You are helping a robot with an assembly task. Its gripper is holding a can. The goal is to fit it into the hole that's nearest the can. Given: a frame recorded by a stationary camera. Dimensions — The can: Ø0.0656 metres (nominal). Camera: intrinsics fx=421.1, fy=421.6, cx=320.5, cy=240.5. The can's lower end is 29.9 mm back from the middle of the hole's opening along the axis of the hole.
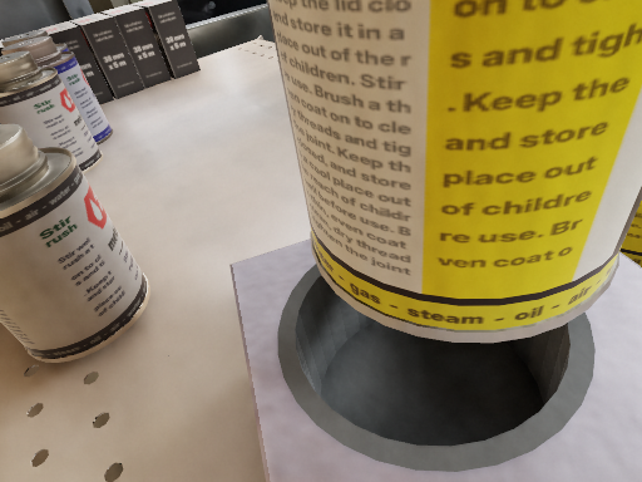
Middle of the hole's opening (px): (421, 315)
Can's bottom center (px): (450, 225)
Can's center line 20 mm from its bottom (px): (457, 148)
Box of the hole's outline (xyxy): [295, 235, 569, 445]
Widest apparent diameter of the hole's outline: 275 px
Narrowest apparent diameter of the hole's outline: 209 px
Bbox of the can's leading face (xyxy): [311, 153, 617, 344]
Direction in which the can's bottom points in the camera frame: [0.13, 0.75, 0.64]
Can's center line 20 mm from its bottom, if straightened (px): (452, 147)
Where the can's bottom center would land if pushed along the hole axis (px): (449, 311)
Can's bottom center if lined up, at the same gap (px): (417, 231)
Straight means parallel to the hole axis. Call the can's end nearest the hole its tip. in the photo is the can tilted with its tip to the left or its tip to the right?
left
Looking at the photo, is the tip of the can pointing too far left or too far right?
It's pointing too far left.
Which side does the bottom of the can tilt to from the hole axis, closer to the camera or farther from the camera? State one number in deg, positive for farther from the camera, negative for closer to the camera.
+2
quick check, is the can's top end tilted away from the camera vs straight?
no
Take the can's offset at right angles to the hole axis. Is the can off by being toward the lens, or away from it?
Away from the lens, 1.8 mm.
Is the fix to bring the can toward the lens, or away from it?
Toward the lens, 1.8 mm.
